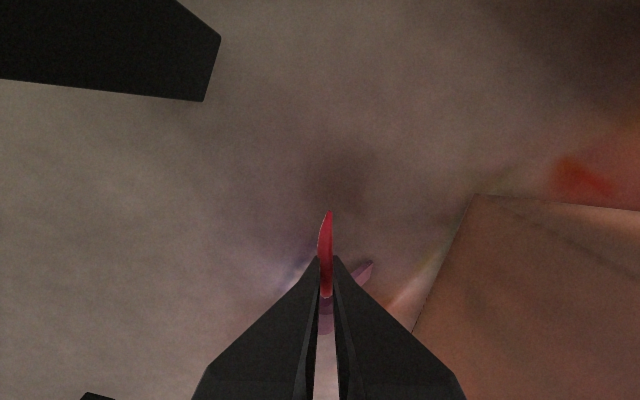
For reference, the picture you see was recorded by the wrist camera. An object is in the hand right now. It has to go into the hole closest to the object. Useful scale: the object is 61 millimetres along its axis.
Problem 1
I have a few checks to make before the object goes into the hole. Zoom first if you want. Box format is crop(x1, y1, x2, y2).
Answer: crop(270, 230, 370, 330)
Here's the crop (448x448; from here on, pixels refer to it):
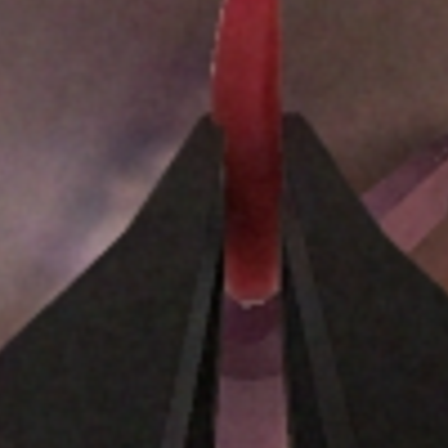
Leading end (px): (251, 293)
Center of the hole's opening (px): (242, 312)
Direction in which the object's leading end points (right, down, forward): [0.01, 0.90, 0.44]
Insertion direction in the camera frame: [-0.10, 0.91, 0.39]
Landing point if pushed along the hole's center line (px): (243, 343)
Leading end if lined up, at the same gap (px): (249, 263)
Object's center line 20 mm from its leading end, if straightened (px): (268, 183)
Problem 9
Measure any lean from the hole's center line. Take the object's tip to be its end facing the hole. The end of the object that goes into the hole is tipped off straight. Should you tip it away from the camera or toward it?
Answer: toward
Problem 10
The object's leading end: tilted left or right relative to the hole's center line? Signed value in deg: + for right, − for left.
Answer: 6
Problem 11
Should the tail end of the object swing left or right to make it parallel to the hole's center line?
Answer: Right
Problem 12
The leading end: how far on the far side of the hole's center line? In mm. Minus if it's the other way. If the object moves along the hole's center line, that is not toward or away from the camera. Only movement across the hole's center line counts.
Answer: -5.0
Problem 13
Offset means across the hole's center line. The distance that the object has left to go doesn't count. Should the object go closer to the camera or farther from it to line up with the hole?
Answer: Farther
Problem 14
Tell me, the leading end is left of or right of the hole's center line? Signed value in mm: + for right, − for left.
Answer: 0.9
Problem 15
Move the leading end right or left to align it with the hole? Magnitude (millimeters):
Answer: 0.9 mm left
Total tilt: 7°
